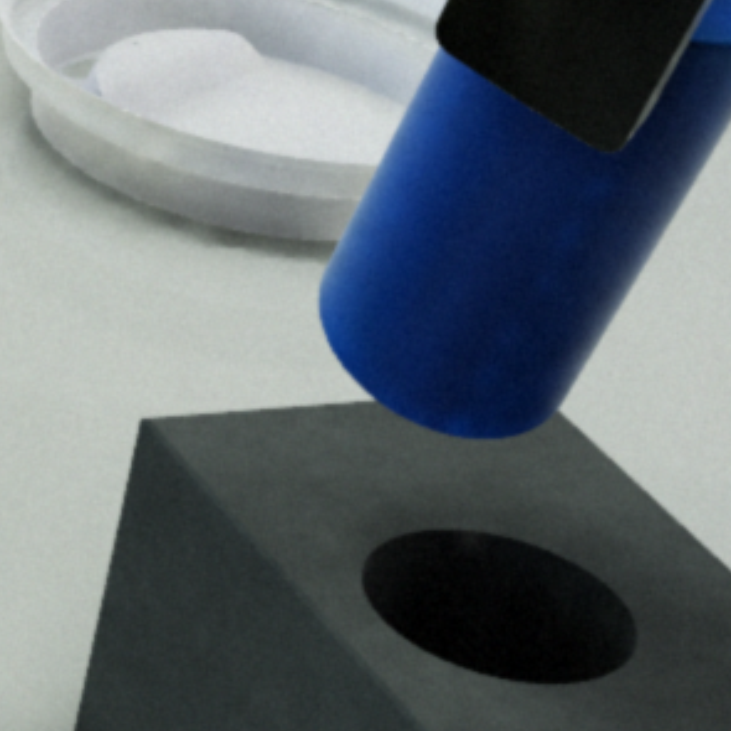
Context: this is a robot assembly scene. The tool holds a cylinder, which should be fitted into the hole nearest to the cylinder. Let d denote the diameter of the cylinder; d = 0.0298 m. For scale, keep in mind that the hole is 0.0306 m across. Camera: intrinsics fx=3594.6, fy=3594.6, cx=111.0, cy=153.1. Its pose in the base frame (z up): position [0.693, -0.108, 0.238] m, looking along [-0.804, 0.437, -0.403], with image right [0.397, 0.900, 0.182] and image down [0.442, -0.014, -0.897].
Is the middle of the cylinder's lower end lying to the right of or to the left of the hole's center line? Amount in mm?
13.1 mm left

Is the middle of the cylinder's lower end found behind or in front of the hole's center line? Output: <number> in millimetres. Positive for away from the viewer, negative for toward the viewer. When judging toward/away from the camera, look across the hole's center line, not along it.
12.3

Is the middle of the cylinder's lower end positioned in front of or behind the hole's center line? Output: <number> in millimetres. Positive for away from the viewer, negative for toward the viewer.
12.3

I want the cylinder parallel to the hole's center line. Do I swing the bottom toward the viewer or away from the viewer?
toward

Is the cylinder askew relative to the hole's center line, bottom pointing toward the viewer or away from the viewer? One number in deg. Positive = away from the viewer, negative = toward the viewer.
19

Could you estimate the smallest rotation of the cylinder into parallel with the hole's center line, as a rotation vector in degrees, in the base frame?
[-1, -22, 0]

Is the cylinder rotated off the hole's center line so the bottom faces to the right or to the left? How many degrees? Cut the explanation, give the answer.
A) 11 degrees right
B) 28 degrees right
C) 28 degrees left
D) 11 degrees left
D

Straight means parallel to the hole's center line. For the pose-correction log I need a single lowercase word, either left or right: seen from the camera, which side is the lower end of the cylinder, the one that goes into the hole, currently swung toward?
left

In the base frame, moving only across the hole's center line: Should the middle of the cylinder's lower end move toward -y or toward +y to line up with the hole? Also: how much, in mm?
3.4 mm +y

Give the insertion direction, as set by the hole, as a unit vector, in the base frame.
[0.00, 0.00, -1.00]
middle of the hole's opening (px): (499, 604)
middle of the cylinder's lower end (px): (444, 334)
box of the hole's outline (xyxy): [361, 529, 636, 684]
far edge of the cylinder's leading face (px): (476, 249)
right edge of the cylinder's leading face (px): (569, 387)
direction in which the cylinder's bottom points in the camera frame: [-0.29, 0.67, 0.68]
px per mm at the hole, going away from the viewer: 4.5
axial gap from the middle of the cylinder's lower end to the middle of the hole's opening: 23.8 mm
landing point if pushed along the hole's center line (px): (397, 520)
